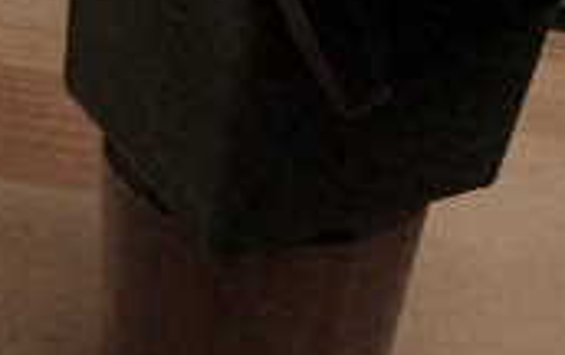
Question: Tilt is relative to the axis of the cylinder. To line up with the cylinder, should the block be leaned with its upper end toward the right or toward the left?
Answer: Its upper end should be leaned toward the left.
